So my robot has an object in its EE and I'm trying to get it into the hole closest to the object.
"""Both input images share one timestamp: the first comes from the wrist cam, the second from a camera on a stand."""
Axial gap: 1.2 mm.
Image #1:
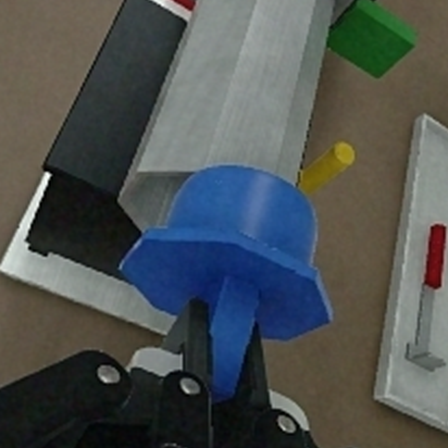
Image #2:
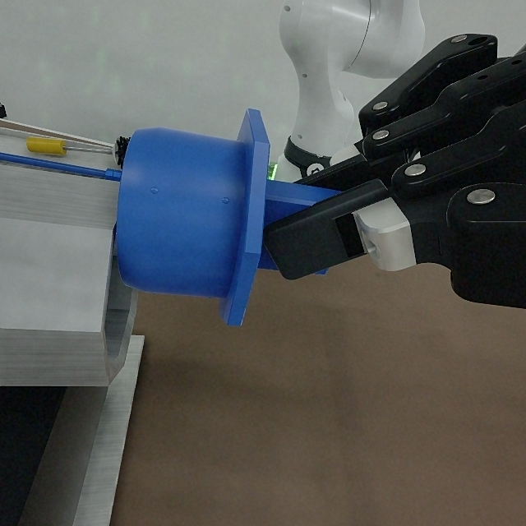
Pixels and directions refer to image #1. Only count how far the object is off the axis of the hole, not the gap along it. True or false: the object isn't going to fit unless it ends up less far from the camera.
False

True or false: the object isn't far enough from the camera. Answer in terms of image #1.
True

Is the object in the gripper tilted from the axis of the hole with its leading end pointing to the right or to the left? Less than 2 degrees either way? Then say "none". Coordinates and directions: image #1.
none

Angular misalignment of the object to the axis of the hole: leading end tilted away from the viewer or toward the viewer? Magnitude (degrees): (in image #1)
away, 1 degree

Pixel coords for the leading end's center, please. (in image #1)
[248, 209]

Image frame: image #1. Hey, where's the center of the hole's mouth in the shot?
[200, 221]

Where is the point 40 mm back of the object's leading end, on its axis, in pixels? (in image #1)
[218, 316]

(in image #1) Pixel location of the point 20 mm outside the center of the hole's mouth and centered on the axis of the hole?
[186, 269]

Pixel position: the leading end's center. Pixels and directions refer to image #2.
[135, 209]

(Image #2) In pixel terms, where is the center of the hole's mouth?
[127, 282]

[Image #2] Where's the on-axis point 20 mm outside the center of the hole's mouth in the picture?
[191, 287]

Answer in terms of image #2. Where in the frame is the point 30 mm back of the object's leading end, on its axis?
[234, 222]

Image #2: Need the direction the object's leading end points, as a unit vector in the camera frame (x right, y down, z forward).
[-0.97, -0.10, -0.21]

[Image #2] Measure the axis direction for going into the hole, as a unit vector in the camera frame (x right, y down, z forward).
[-0.97, -0.09, -0.23]

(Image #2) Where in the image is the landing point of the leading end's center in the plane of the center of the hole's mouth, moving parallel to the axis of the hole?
[130, 209]

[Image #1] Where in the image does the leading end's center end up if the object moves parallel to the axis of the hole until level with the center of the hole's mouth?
[249, 206]
